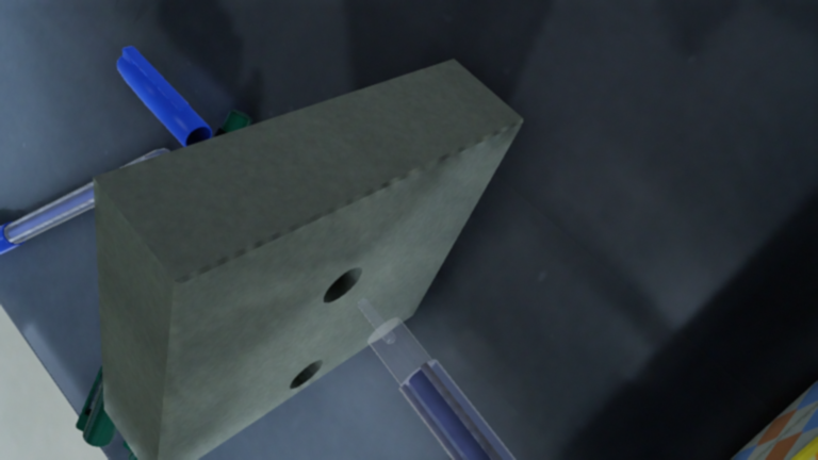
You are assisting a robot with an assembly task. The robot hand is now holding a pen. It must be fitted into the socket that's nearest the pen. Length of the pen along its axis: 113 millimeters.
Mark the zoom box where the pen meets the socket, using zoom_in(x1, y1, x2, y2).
zoom_in(260, 190, 510, 440)
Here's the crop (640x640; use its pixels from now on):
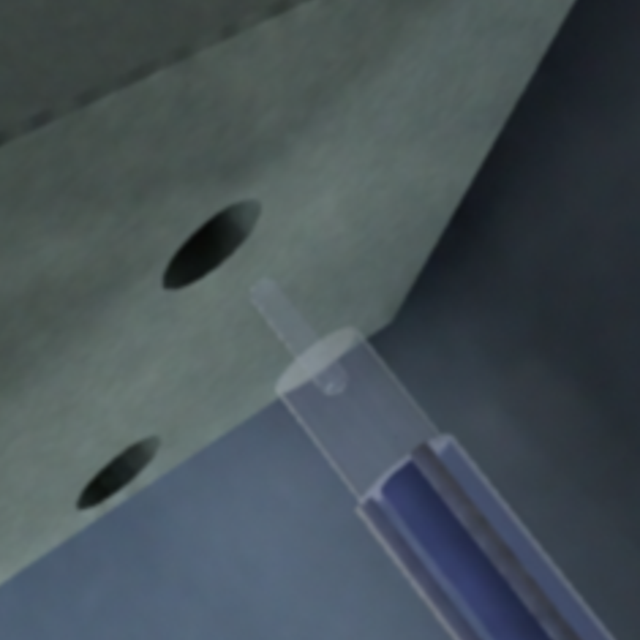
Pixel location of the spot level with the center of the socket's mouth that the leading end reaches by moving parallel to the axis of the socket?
(200, 220)
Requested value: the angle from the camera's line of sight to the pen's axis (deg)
71°
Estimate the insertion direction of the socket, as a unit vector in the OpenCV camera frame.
[-0.66, -0.68, 0.32]
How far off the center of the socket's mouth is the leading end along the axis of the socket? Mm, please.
6.9 mm
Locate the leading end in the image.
(257, 282)
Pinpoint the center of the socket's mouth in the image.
(212, 244)
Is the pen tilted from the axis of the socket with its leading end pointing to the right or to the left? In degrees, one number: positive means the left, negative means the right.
-4
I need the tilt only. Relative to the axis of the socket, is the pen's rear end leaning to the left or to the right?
left
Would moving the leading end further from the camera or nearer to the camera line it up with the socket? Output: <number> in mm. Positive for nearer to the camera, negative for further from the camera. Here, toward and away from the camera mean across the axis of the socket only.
-6.4
